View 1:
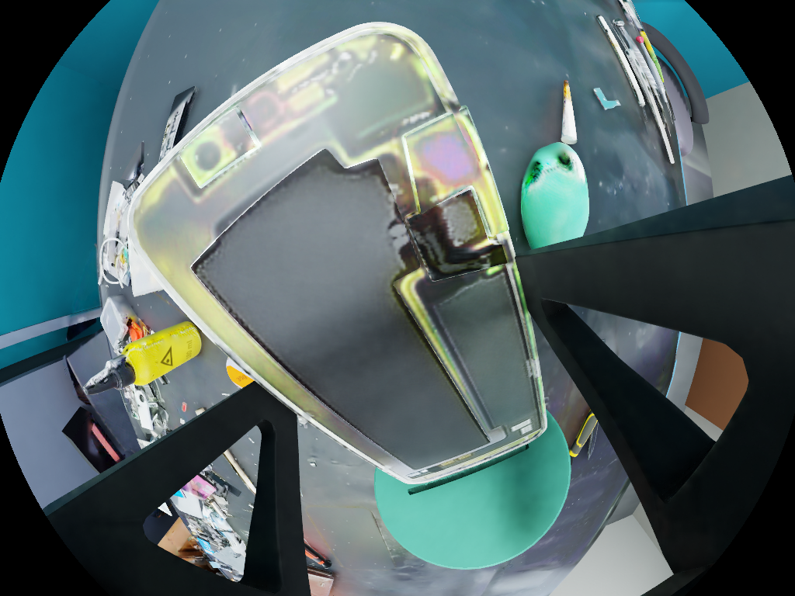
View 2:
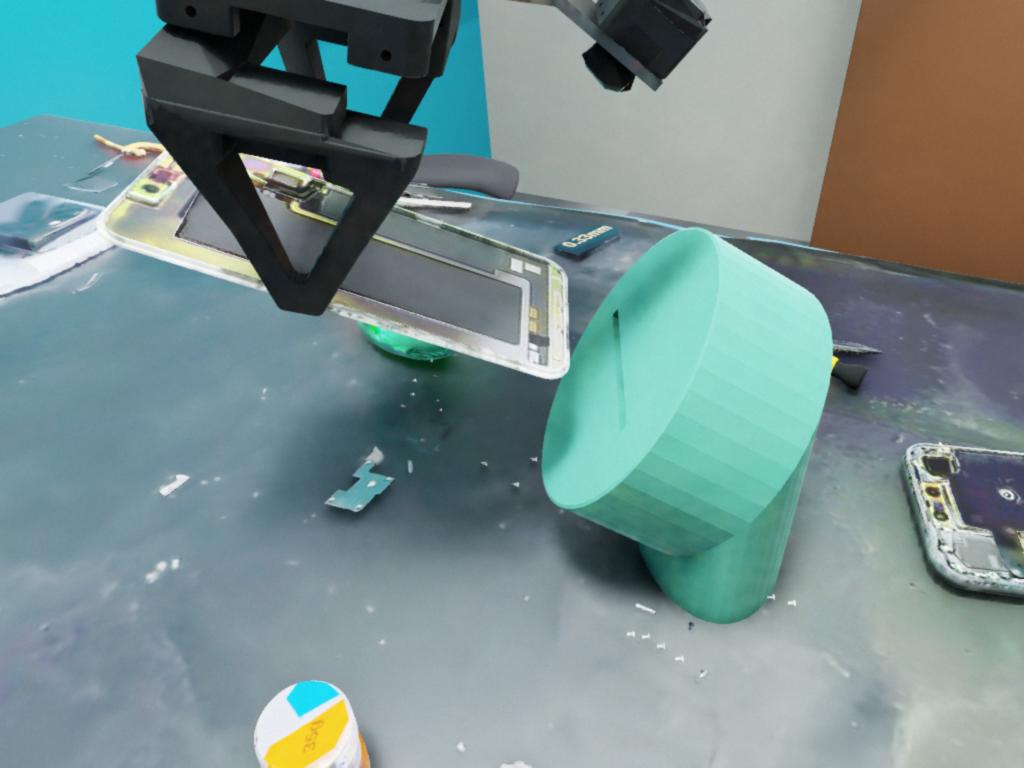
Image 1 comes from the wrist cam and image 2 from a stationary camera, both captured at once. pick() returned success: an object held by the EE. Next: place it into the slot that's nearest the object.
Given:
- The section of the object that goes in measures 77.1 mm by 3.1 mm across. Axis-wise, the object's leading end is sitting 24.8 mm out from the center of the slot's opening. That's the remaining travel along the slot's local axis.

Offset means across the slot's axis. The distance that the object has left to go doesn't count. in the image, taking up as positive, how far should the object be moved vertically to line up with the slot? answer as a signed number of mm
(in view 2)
-6.3 mm
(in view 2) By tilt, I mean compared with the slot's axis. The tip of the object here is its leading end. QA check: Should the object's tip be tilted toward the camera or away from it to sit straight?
The tip should be tilted 2° away from the camera.
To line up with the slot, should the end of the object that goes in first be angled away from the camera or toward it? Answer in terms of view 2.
away
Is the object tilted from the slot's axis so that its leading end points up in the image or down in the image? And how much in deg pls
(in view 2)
Up, 8 degrees
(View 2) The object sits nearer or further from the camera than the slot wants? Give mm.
Further, 6.4 mm.
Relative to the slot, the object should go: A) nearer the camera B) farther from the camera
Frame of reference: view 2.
A
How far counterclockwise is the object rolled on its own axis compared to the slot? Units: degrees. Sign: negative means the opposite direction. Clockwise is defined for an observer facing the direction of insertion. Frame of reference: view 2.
-2
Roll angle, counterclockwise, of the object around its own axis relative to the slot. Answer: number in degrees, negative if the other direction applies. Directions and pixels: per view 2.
-2
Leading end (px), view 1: (477, 463)
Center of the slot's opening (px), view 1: (467, 472)
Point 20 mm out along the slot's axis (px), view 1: (462, 466)
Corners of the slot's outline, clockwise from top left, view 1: (406, 489), (526, 442), (529, 448), (408, 495)
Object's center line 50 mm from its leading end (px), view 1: (449, 426)
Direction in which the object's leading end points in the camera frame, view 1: [0.43, 0.73, 0.54]
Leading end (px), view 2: (569, 321)
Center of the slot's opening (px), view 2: (618, 364)
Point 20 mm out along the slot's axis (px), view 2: (576, 342)
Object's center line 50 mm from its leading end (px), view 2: (450, 280)
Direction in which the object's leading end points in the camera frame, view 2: [0.93, 0.30, 0.20]
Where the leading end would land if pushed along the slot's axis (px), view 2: (621, 348)
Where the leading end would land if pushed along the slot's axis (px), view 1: (482, 469)
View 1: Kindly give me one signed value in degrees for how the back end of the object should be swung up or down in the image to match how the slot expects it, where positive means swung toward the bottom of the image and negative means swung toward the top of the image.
+7°
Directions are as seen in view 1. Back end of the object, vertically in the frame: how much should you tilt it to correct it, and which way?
7°, down
